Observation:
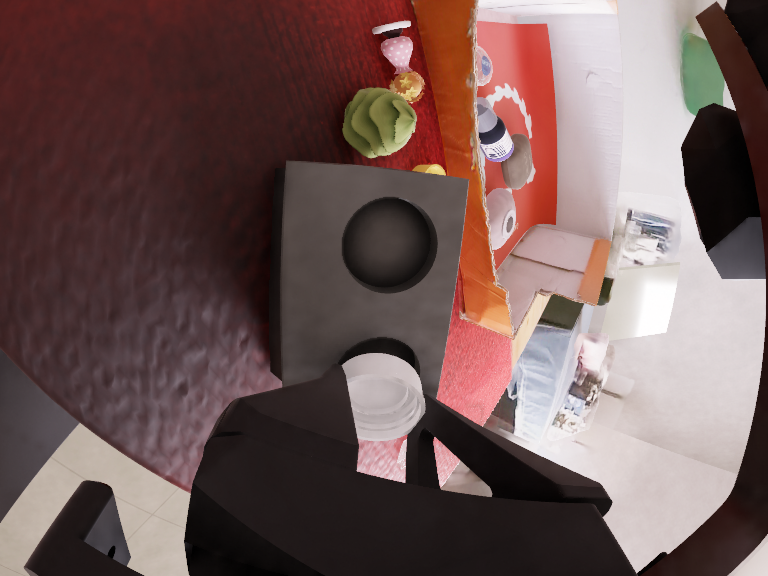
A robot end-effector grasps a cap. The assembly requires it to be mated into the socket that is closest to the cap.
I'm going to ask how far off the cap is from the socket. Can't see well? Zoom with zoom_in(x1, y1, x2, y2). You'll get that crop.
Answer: zoom_in(270, 280, 450, 460)
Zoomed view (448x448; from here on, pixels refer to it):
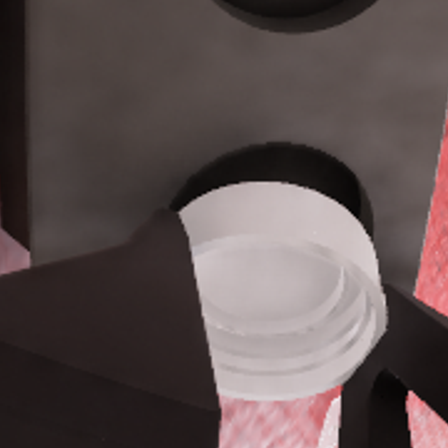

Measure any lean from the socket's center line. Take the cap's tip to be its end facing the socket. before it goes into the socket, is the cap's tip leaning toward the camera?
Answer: yes
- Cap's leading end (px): (266,262)
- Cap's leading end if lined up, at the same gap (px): (276,260)
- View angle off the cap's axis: 42°
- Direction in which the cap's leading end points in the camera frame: [0.02, -0.43, 0.90]
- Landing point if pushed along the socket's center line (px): (259,242)

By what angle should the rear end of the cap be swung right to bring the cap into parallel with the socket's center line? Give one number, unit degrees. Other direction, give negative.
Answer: 14

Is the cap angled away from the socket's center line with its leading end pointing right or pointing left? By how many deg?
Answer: 14° right
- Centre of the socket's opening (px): (269,240)
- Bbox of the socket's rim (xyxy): [161, 143, 373, 326]
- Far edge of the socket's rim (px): (295,321)
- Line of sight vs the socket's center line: 32°
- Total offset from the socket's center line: 1.6 mm
